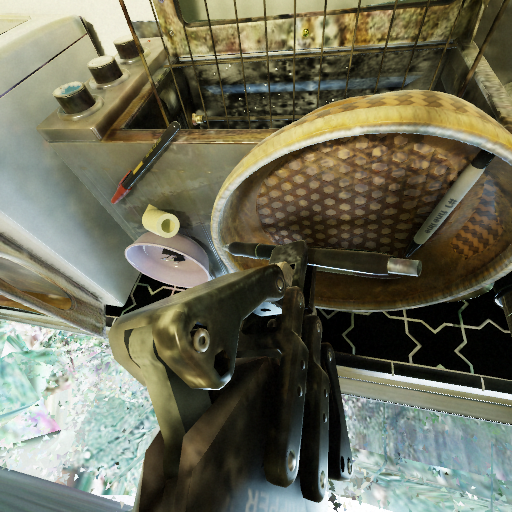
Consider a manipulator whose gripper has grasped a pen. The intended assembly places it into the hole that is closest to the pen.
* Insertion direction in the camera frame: [-0.69, -0.25, 0.68]
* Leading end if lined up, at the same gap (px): [222, 246]

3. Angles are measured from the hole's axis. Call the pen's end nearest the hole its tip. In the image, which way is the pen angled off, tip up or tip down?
Tip down
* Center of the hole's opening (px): [168, 225]
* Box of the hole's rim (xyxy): [161, 218, 174, 232]
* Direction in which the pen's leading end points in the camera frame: [-0.67, -0.09, 0.74]

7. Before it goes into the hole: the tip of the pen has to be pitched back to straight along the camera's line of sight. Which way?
Toward the lens

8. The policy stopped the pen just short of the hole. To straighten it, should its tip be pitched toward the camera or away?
Its tip should be pitched toward the camera.
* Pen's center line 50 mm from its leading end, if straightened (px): [264, 263]
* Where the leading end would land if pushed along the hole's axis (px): [168, 226]
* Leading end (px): [221, 246]
